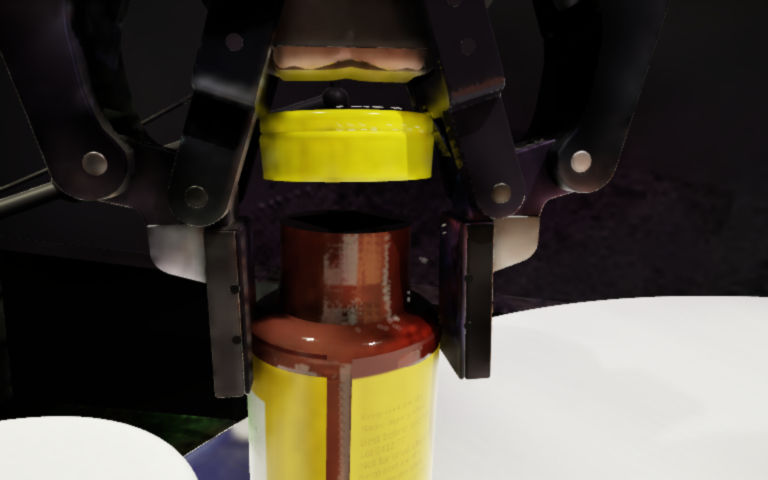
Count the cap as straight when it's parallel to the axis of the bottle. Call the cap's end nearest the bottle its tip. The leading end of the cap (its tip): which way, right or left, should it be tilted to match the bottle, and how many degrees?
Left, 2.0°
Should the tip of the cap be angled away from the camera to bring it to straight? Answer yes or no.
yes
